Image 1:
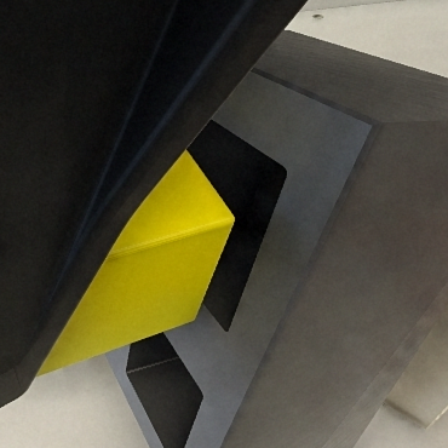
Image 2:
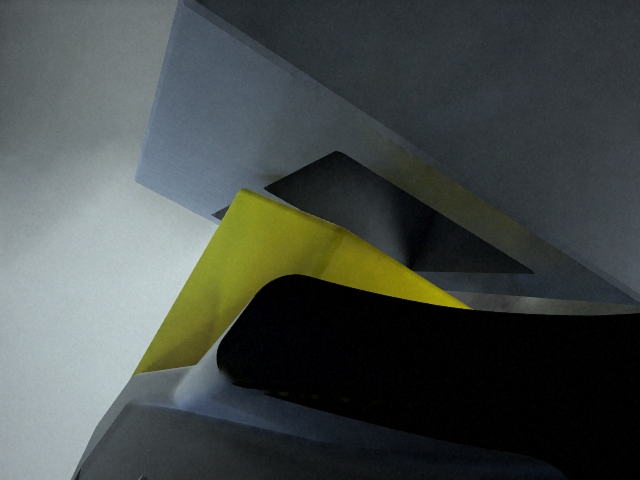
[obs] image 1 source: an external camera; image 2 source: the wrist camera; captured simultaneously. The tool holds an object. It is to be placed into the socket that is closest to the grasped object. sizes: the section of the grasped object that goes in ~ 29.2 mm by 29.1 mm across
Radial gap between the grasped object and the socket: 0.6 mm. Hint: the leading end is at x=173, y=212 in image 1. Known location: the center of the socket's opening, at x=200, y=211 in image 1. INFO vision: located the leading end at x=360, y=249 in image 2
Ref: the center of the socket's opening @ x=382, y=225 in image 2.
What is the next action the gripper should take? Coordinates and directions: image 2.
Tilt the object's tail end 5° right and 9° closer to the camera, pivoting on its leading end. Twist it 15° counterclockwise, as seen from its tail end. Shift the object 1.6 mm right. Then slide it straight in.
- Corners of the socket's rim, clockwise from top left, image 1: x=174, y=95, x=289, y=169, x=227, y=334, x=149, y=236
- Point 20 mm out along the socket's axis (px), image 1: x=92, y=226
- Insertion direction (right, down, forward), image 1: [0.90, -0.16, 0.40]
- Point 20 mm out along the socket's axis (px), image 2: x=325, y=356
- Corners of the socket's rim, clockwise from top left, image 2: x=262, y=188, x=337, y=149, x=538, y=274, x=409, y=271
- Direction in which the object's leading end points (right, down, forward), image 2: [0.49, -0.87, 0.04]
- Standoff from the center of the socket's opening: 4.6 mm
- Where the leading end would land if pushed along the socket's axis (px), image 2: x=372, y=221
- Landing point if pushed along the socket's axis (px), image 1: x=195, y=209

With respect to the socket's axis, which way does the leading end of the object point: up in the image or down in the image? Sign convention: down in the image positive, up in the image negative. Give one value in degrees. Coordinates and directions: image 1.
-8

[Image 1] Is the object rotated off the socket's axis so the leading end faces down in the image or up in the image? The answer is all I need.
Up
